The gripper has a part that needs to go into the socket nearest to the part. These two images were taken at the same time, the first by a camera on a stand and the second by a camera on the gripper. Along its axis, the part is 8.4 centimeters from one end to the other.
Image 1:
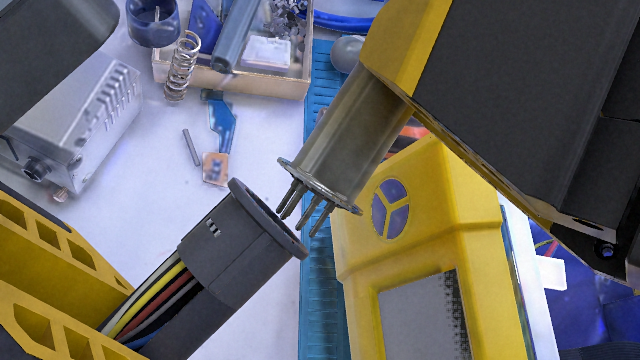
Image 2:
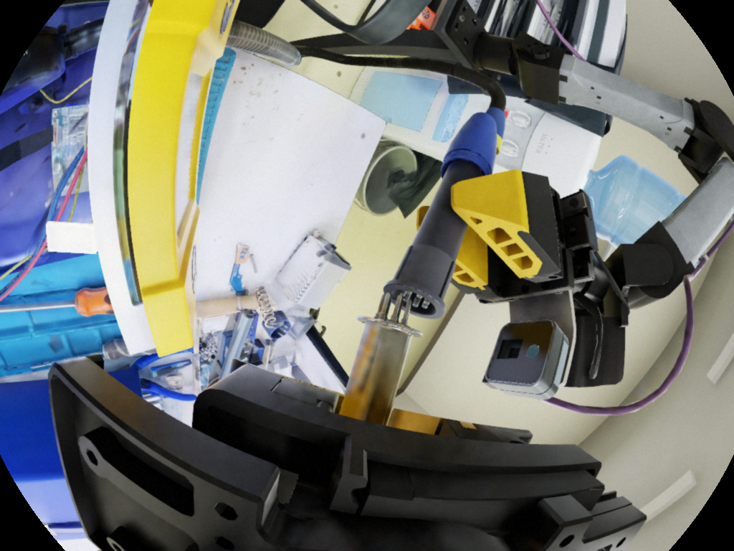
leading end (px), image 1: (294, 225)

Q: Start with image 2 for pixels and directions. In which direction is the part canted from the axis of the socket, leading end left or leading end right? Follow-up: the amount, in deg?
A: left, 10 deg
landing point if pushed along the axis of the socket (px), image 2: (400, 293)
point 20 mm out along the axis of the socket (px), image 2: (394, 342)
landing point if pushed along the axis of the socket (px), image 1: (288, 231)

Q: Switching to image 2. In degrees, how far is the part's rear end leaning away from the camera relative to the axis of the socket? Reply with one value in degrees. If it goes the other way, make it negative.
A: 9

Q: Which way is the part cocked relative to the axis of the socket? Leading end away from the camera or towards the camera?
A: towards

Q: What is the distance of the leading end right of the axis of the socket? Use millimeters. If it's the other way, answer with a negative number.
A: -7

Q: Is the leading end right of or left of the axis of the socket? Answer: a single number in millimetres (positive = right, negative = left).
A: -7
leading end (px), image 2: (397, 297)
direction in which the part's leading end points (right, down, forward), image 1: [-0.55, 0.83, 0.06]
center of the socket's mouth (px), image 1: (271, 215)
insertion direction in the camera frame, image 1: [-0.72, 0.70, -0.03]
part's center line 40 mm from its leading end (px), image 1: (372, 106)
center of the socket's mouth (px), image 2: (413, 302)
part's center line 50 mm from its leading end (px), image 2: (365, 409)
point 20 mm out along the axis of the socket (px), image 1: (323, 164)

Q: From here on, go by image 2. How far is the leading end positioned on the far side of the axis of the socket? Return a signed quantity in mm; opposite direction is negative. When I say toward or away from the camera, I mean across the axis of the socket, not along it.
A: -4

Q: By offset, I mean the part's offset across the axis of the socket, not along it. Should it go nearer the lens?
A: No
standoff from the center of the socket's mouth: 2 mm

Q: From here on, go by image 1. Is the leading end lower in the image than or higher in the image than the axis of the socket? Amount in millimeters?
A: lower, 6 mm

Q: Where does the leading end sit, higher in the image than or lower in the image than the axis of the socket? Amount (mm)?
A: lower, 6 mm
